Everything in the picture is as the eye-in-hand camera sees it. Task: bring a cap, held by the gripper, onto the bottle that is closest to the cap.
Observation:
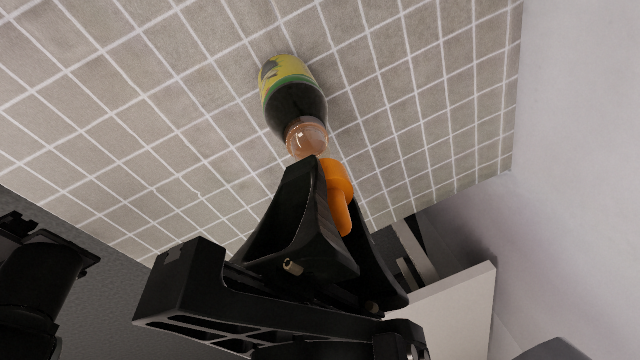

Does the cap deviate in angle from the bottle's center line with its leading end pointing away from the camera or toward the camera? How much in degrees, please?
0°
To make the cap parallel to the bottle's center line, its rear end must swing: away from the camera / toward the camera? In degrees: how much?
0°
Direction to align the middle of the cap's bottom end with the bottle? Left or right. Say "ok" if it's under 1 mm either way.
ok
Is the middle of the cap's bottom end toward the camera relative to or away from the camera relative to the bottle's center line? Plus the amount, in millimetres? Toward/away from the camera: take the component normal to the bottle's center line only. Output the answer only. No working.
1.8 mm away
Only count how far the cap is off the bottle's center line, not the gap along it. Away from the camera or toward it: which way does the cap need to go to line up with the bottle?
toward
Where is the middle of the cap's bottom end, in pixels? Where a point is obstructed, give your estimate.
[321, 178]
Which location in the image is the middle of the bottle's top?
[308, 144]
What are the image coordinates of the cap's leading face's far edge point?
[328, 195]
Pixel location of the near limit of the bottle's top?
[302, 129]
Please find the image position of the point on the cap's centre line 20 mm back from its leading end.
[330, 200]
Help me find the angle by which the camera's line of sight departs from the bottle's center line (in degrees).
33
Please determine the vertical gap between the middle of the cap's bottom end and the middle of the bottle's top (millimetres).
37.8
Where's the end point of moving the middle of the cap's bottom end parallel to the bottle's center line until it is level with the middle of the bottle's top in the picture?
[309, 146]
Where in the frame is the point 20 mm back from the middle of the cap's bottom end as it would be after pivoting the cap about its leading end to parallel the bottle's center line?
[329, 200]
